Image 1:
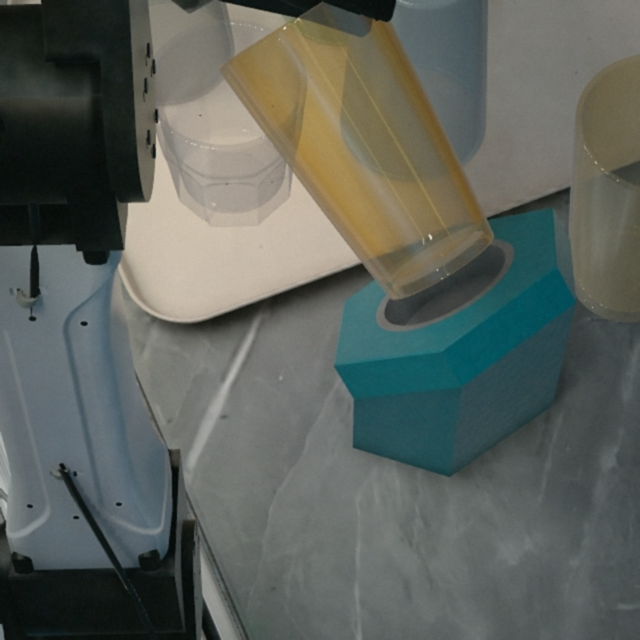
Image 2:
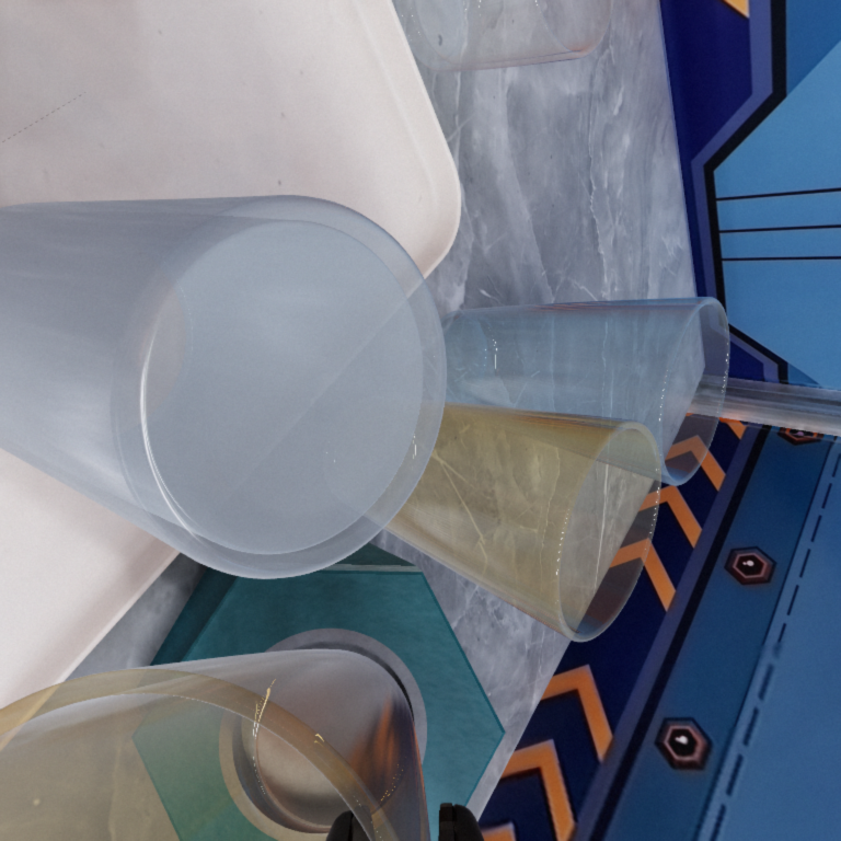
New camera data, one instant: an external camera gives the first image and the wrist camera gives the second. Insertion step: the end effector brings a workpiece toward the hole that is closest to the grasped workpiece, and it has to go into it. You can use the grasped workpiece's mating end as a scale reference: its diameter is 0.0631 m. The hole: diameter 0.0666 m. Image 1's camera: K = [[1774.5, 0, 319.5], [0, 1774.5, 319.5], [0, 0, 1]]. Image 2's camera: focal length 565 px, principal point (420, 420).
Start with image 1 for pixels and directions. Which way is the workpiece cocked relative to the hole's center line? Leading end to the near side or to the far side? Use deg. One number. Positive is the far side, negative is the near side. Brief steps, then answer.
If it were straight, the workpiece would be seen about 68° from end-on
It's seen about 80° from end-on
Its tail end leans 80 - 68 = 12° to the far side, so its leading end points to the near side
So: -12
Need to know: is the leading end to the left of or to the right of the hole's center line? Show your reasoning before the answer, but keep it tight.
Leading end at (442, 267), hole at (444, 284)
Gap along the axis ≈ 8.2 mm
Pushed straight in, it lands at (450, 281)
Its miss has a component of 6.8 px right
Scale that way ≈ 2.04 px/mm
Offset = 6.8 / 2.04 = 3.3 mm
So: right
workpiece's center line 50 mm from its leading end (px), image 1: (389, 181)
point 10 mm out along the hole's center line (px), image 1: (435, 268)
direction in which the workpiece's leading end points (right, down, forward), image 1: [0.53, 0.83, 0.16]
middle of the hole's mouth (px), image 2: (325, 735)
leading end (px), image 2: (332, 738)
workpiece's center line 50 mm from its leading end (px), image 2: (294, 788)
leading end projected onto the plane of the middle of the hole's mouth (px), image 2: (332, 729)
